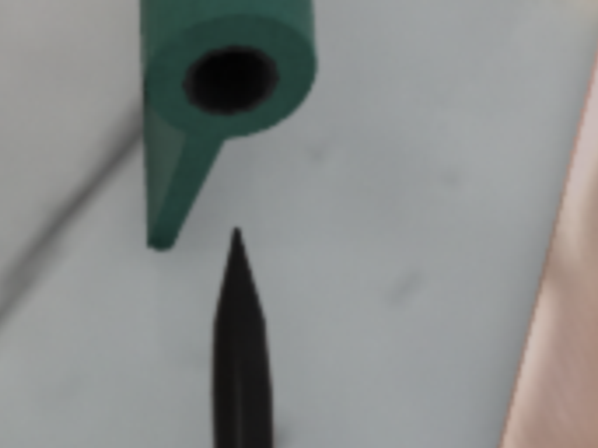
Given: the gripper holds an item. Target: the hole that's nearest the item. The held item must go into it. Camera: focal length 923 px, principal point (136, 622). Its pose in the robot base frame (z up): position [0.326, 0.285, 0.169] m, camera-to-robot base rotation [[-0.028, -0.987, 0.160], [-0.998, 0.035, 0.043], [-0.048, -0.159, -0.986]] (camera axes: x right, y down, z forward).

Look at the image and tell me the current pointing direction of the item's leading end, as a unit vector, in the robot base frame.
[0.99, 0.00, 0.15]

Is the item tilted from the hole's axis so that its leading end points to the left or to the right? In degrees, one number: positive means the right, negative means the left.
1.0

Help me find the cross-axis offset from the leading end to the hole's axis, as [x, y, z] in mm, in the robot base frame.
[0.0, -0.1, 1.8]

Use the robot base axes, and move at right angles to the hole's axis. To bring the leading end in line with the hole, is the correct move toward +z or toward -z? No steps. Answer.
+z

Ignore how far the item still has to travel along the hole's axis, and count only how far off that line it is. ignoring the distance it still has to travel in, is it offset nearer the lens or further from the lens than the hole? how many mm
further from the lens, 1.7 mm

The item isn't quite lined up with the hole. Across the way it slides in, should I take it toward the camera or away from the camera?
toward

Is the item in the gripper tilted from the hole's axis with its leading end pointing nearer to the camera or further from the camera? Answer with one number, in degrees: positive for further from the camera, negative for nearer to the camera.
-8.6

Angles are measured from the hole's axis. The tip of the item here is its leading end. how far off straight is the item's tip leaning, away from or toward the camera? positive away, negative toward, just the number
-8.6°

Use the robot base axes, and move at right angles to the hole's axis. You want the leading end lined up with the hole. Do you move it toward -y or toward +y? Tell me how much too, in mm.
0.1 mm -y

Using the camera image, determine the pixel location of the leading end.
(236, 228)

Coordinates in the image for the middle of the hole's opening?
(230, 82)

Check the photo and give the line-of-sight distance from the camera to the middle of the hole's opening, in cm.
16.0 cm

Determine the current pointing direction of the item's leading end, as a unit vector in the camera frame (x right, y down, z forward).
[-0.03, -1.00, 0.01]

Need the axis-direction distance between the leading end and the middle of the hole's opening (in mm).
22.6

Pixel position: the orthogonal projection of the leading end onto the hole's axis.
(237, 221)

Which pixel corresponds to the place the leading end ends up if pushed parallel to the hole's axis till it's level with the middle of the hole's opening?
(229, 90)
